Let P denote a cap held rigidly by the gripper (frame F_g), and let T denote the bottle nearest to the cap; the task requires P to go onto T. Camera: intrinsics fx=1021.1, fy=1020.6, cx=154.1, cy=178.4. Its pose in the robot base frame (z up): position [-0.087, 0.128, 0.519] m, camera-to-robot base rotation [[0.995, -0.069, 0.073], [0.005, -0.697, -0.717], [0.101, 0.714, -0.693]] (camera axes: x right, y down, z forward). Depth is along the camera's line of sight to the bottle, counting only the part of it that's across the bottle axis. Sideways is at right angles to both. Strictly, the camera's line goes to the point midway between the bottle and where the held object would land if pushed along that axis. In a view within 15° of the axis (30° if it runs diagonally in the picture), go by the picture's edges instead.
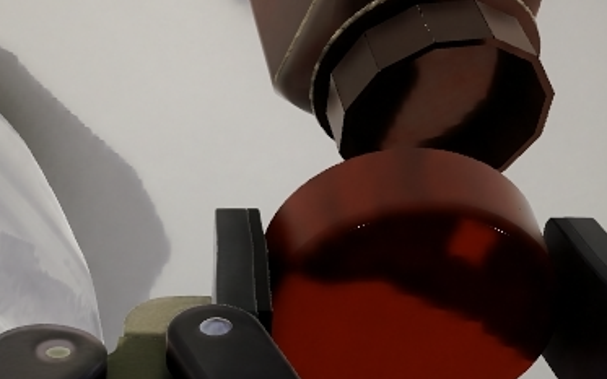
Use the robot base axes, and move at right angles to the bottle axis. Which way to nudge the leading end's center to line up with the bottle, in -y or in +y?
+y

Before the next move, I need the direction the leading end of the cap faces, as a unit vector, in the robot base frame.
[0.15, -0.19, -0.97]

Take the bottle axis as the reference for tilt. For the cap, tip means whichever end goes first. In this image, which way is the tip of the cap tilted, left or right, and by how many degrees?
Right, 3 degrees

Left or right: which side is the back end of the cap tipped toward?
Left

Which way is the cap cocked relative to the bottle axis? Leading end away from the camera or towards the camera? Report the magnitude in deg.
13° away

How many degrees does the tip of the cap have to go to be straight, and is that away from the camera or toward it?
13°, toward the camera

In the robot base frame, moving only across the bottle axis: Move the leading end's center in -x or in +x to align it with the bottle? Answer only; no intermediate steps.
+x

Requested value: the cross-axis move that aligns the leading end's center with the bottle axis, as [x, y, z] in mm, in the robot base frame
[15.2, 4.1, 0.0]
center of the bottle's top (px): [445, 124]
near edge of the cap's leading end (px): [353, 155]
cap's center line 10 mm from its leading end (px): [406, 303]
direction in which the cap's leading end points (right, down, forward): [0.05, -0.57, 0.82]
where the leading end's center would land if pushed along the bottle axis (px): [357, 146]
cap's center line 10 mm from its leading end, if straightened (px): [414, 311]
